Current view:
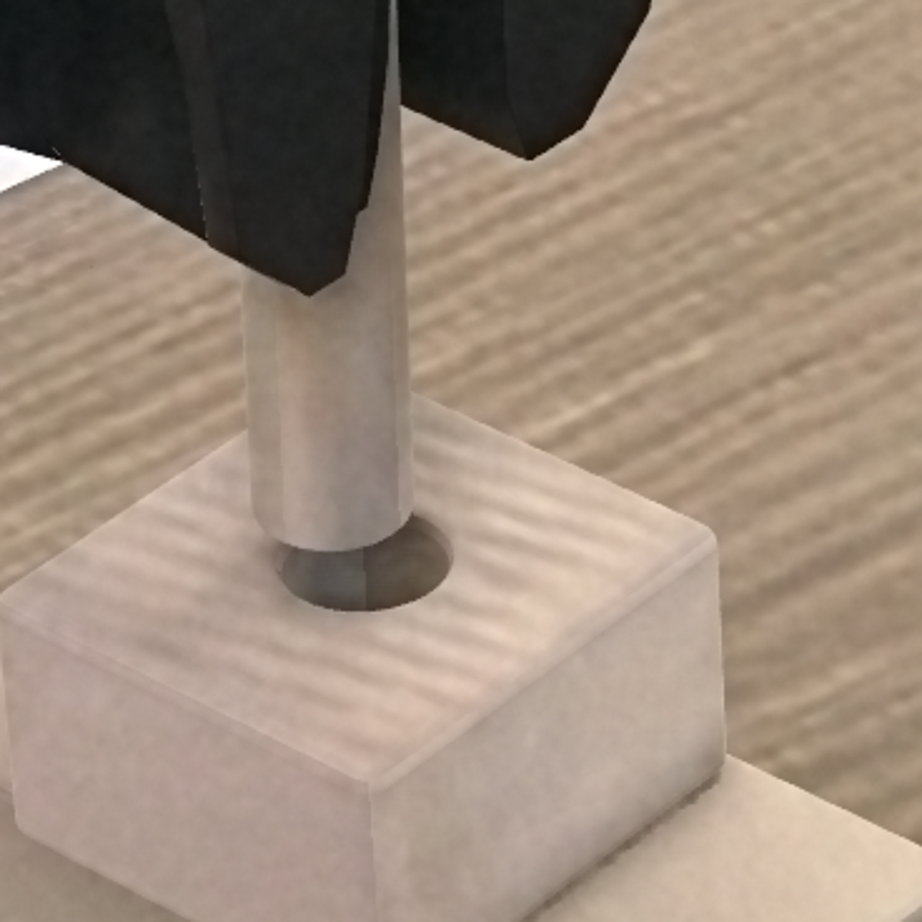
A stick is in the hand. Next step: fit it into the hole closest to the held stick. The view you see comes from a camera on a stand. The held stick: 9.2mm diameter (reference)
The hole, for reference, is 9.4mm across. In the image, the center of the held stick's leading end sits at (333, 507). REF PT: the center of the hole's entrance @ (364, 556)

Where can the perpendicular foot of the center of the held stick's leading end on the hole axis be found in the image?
(361, 506)
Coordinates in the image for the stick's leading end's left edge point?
(251, 511)
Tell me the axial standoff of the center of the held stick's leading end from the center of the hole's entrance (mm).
3
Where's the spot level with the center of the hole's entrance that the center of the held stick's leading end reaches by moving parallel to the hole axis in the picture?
(336, 557)
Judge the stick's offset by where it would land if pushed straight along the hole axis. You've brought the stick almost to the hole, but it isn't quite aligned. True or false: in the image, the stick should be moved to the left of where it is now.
False
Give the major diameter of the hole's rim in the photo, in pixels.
171
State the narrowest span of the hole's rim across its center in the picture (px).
97
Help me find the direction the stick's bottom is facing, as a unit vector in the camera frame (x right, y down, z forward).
[0.03, 0.83, 0.55]
